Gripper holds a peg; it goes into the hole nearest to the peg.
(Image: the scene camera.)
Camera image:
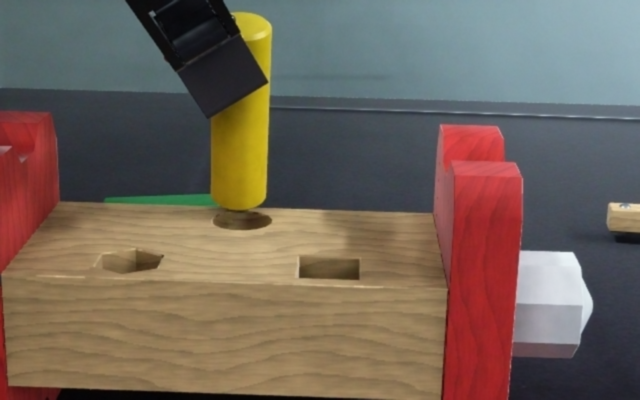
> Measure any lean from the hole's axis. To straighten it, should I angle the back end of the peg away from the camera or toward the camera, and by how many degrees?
Away from the camera, 17 degrees
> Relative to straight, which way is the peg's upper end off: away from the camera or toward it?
Its upper end is off toward the camera.
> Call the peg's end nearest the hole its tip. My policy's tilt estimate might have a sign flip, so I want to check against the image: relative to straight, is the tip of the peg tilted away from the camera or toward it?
The tip is tilted away from the camera.
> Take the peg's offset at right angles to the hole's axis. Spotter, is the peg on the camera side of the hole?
No
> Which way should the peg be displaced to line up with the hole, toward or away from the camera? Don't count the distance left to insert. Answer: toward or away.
toward
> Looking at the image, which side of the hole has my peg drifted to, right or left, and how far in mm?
Left, 1 mm
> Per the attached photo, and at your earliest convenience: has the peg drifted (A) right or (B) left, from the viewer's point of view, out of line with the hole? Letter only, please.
B
